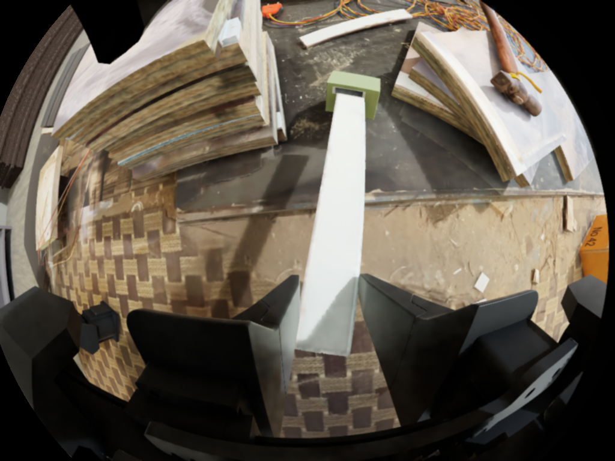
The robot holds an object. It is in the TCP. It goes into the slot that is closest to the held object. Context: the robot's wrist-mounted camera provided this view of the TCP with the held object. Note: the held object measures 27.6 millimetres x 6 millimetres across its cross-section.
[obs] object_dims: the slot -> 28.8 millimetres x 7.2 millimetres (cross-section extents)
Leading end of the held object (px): [350, 97]
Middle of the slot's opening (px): [348, 92]
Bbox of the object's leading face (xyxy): [336, 92, 364, 102]
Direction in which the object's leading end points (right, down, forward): [0.17, -0.88, 0.45]
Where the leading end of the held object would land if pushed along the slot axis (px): [351, 92]
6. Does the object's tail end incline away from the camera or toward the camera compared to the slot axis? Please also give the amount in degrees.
0°
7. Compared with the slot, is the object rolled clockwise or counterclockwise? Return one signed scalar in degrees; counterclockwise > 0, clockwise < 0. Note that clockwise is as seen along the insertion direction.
-3
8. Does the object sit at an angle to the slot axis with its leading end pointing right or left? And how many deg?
Left, 5°
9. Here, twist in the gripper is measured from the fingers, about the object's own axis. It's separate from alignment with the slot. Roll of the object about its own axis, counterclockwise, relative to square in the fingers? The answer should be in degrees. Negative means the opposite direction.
-1
